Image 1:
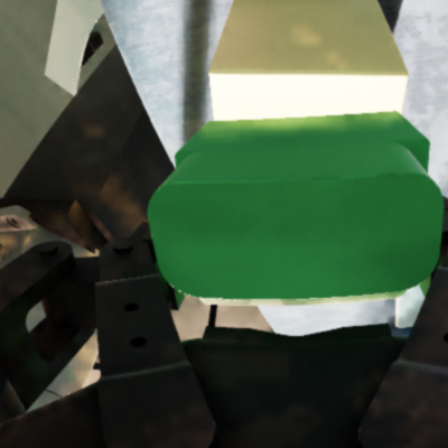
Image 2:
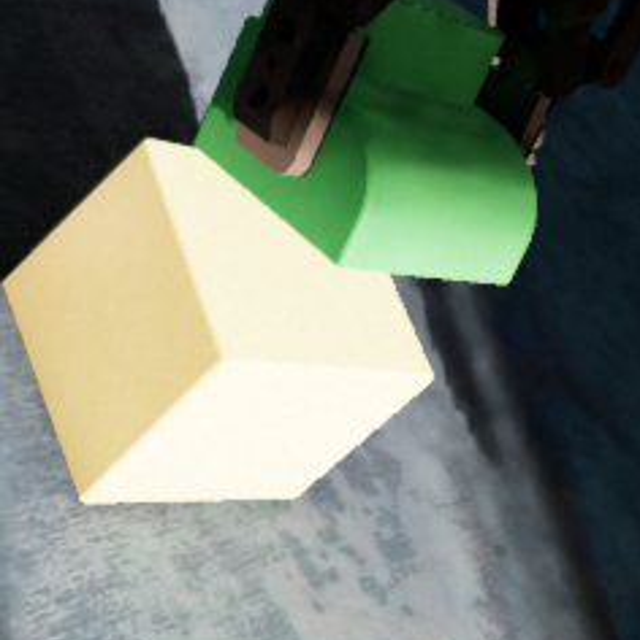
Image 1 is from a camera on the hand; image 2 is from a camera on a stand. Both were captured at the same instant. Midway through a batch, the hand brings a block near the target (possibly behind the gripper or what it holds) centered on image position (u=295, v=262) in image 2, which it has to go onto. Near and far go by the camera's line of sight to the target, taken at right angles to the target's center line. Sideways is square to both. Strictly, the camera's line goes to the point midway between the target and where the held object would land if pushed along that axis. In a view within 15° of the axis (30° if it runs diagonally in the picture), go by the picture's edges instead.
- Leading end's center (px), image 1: (302, 201)
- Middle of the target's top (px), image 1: (304, 148)
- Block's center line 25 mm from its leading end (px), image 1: (302, 237)
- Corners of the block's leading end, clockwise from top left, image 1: (198, 120), (398, 109), (395, 266), (218, 274)
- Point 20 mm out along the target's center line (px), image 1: (303, 186)
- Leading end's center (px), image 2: (355, 218)
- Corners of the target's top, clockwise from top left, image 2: (136, 131), (349, 177), (438, 378), (227, 368)
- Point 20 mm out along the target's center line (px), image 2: (341, 219)
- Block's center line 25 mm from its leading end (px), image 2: (395, 133)
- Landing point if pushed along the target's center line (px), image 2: (298, 271)
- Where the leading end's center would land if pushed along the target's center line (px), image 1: (303, 154)
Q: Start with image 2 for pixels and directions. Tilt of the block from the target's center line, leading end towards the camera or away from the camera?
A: Towards
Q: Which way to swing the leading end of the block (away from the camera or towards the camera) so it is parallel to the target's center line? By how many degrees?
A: 16° away
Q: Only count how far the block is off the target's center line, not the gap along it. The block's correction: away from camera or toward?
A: Away from the camera.
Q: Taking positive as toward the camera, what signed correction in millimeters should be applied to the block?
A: -2.0 mm
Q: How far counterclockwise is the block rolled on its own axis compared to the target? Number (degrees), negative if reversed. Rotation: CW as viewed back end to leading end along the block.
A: 4
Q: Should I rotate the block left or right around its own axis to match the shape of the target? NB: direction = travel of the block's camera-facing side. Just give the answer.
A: Left
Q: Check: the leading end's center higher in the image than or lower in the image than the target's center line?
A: Lower
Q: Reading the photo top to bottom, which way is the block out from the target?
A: Toward the bottom
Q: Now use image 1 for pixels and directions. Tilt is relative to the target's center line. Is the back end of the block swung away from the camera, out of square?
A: No
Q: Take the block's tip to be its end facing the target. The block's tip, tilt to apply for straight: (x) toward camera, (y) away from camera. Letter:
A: x
